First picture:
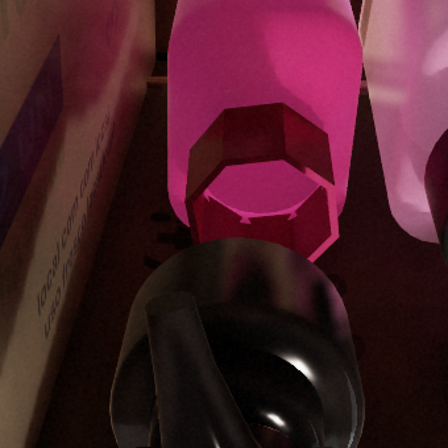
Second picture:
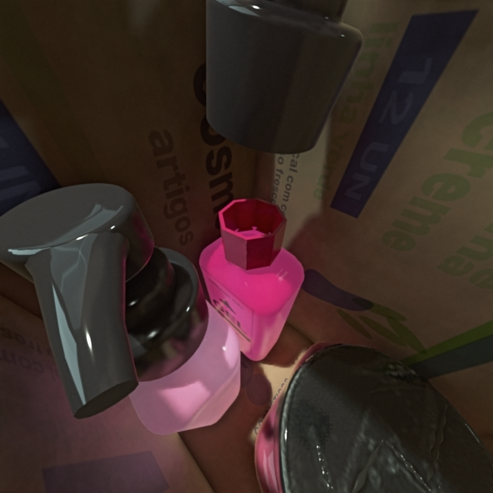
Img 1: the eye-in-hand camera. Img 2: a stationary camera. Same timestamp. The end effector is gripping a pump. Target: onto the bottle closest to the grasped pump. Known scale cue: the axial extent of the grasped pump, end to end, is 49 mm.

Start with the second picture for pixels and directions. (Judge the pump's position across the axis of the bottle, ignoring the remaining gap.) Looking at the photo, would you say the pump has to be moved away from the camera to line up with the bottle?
No
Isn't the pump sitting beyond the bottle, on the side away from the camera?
Yes
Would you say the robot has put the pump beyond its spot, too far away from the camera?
Yes
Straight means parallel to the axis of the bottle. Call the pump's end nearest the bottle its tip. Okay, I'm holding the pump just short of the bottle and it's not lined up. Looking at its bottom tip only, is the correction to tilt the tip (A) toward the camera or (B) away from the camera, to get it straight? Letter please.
A
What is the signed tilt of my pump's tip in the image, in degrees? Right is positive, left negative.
-10°
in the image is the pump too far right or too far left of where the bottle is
too far right
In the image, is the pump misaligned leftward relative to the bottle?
No
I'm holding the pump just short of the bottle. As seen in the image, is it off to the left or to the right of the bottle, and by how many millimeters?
To the right, 2 mm
